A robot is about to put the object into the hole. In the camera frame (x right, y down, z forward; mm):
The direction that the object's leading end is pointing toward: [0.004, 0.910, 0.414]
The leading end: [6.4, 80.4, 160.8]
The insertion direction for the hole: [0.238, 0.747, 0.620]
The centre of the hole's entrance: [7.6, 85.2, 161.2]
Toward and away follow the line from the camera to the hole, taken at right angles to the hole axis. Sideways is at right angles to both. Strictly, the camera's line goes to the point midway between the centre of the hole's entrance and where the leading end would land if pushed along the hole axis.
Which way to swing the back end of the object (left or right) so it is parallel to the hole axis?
Left
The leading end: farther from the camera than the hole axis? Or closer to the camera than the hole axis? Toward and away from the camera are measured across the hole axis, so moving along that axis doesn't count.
Farther
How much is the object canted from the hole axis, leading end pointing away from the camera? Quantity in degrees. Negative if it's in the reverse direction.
-9
